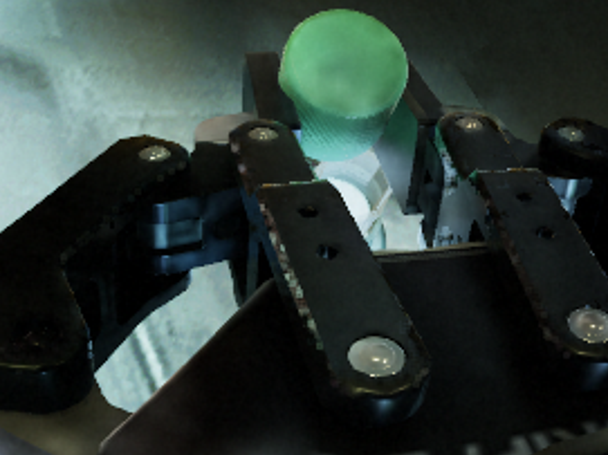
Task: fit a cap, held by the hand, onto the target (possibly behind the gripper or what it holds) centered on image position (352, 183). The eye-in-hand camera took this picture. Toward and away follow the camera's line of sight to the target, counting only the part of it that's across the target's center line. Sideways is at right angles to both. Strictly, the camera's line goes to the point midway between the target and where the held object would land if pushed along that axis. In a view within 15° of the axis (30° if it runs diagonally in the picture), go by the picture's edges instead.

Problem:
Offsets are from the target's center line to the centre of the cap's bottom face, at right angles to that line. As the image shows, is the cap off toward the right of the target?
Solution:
No
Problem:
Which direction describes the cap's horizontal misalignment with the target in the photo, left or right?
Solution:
Left
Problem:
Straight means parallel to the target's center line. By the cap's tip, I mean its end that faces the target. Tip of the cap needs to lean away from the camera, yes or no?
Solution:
Yes
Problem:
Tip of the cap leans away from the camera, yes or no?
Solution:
No
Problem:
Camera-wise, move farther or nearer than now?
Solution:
Nearer
